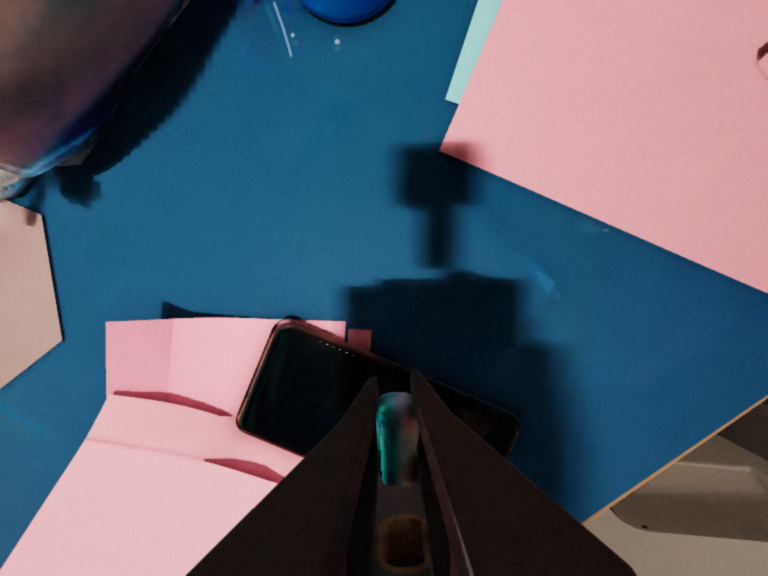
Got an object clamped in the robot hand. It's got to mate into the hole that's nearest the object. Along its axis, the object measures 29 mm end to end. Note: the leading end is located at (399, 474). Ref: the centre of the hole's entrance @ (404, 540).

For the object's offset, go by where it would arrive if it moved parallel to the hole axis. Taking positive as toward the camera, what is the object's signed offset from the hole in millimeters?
-3.7 mm

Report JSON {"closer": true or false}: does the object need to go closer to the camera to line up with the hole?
{"closer": true}

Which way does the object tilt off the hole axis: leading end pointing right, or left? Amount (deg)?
Left, 3 deg

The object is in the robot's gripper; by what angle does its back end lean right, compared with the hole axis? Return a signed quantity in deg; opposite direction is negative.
3

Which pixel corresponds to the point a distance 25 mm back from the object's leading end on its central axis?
(397, 407)

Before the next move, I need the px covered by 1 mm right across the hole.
2.9

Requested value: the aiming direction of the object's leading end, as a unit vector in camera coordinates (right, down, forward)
[0.04, 0.99, 0.10]

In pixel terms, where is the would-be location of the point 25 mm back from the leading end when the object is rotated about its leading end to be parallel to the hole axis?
(393, 407)

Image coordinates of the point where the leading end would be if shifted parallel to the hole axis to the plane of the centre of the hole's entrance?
(404, 530)
